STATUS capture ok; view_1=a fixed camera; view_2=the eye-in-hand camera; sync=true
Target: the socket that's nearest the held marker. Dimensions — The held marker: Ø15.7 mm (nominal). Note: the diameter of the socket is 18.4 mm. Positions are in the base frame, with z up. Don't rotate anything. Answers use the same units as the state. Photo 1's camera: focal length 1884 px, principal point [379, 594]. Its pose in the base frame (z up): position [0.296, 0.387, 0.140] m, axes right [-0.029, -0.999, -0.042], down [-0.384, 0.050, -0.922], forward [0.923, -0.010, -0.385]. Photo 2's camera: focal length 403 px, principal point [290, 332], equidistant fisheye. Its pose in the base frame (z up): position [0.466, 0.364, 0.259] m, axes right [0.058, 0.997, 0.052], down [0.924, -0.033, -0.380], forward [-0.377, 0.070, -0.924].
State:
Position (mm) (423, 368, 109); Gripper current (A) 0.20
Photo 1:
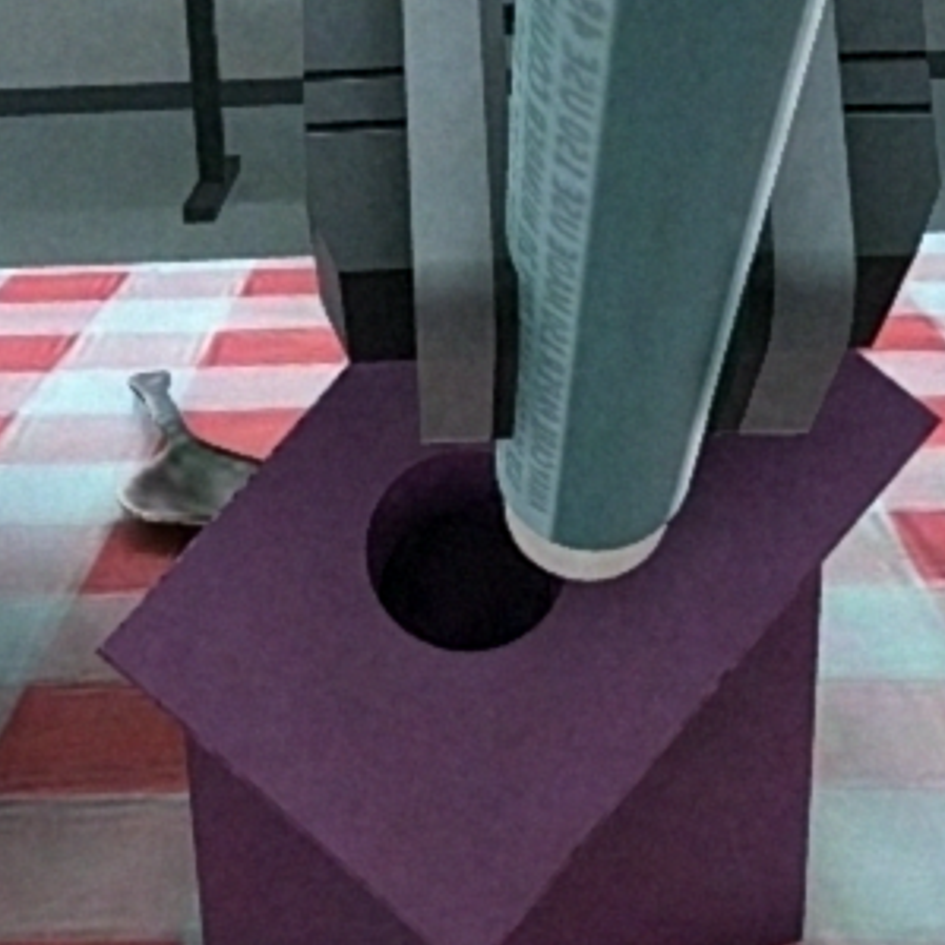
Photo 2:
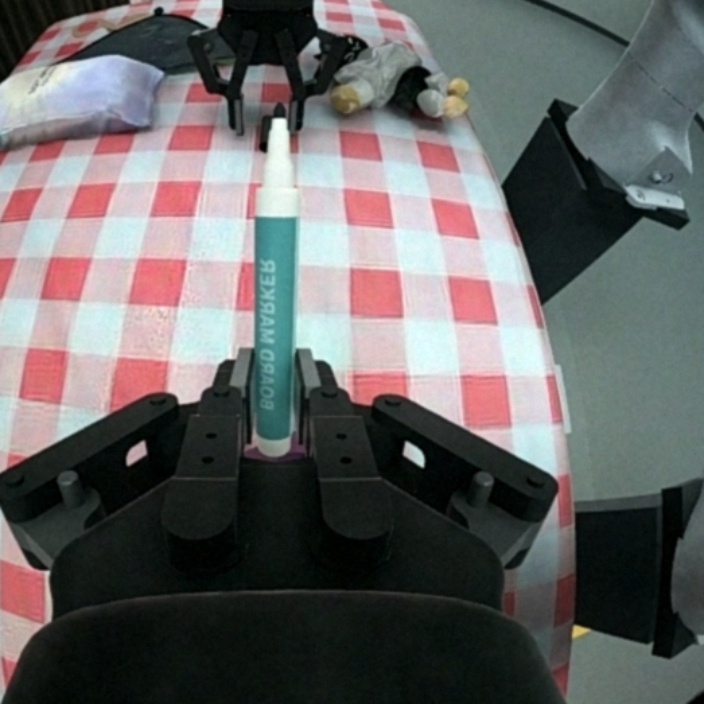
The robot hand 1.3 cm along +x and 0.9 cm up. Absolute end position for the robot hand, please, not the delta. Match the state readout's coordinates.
(436, 368, 118)
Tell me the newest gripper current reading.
0.20 A
